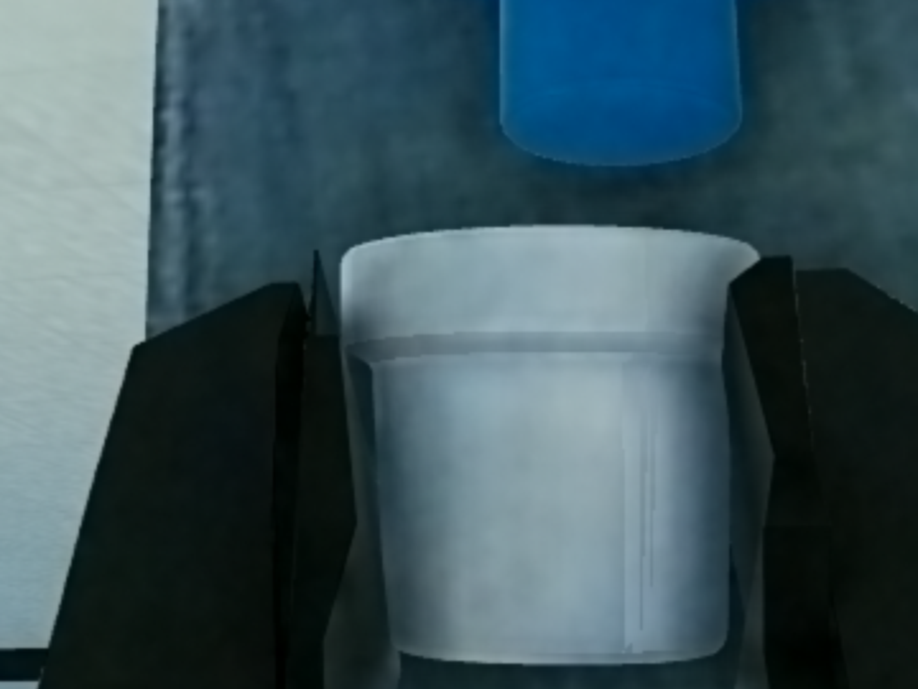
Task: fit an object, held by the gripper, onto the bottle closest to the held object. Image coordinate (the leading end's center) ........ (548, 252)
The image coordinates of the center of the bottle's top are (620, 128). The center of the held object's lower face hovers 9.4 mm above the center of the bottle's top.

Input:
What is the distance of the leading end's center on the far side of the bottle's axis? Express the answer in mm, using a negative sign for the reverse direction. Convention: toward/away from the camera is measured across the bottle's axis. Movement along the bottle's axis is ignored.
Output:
-4
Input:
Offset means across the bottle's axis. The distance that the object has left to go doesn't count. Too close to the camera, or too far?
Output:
Too close.
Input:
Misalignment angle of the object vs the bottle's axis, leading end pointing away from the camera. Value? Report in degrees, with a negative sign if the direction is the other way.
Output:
-10
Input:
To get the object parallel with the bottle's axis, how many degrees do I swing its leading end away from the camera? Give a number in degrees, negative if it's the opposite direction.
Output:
10
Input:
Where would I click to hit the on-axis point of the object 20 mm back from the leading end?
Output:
(554, 589)
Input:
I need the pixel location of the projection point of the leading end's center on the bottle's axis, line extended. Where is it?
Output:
(624, 268)
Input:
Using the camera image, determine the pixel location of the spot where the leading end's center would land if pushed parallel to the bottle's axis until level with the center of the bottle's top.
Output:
(546, 110)
